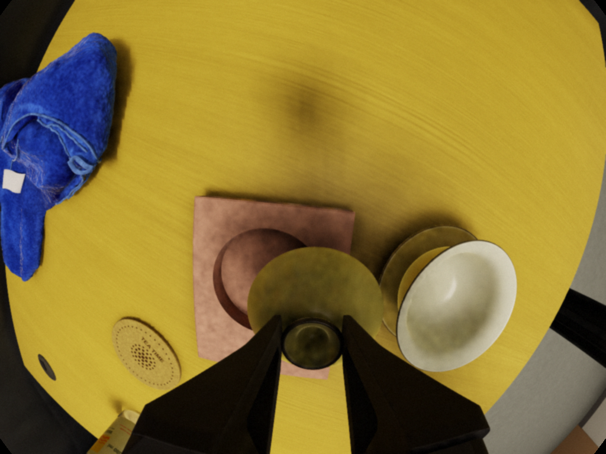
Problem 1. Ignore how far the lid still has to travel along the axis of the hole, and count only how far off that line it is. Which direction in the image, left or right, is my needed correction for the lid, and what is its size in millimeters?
Left, 33.8 mm
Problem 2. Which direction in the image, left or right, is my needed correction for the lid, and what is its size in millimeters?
Left, 33.8 mm
